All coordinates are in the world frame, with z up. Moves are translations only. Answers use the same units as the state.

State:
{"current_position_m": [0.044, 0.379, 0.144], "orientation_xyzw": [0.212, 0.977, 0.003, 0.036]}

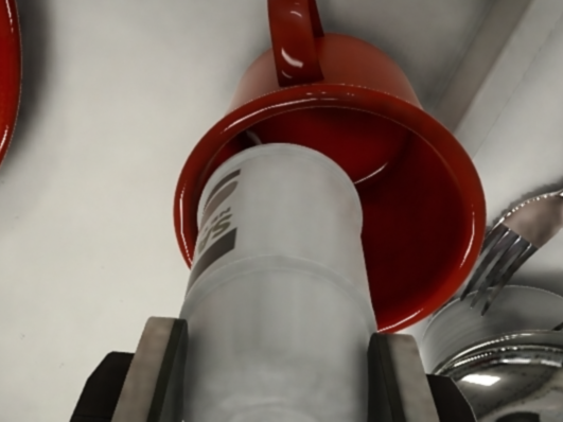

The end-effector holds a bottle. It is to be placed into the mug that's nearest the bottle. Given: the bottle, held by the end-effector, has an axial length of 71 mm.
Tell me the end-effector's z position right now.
0.144 m
